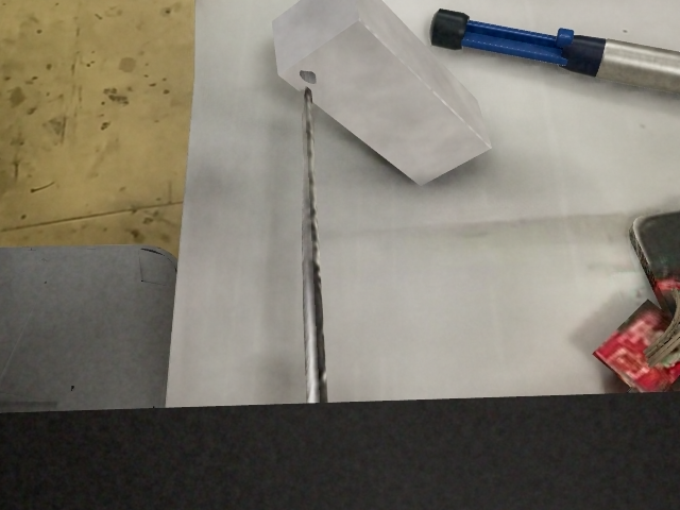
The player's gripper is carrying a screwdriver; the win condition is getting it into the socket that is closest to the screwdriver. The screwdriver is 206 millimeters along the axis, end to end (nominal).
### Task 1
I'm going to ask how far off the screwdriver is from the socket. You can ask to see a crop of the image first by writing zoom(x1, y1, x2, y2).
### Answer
zoom(230, 30, 370, 170)
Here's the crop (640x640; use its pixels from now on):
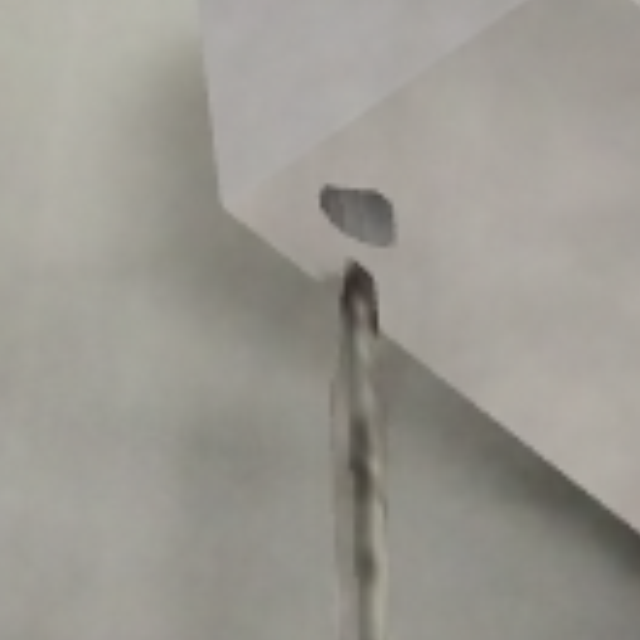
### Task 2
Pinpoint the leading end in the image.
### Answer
(358, 268)
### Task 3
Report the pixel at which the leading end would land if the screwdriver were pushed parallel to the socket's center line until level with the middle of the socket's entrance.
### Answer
(343, 170)
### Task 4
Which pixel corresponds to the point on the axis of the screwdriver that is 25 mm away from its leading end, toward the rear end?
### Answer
(362, 541)
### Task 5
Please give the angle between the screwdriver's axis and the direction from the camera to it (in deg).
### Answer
44°
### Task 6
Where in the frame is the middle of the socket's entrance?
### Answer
(362, 213)
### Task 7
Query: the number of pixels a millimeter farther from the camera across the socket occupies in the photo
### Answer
10.0
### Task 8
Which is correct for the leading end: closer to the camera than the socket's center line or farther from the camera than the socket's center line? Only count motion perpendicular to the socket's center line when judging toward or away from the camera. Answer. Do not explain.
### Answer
Closer
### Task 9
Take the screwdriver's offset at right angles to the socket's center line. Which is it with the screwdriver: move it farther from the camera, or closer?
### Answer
Move it farther from the camera, 4 mm.
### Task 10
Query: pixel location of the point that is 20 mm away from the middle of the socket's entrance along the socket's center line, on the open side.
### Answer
(393, 423)
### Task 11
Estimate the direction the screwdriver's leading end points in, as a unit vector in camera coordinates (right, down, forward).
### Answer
[-0.04, -0.84, 0.54]
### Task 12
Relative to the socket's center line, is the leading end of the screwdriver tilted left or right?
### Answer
Right
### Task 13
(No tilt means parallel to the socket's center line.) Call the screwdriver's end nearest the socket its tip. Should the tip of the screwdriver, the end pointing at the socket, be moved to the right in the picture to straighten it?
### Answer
No
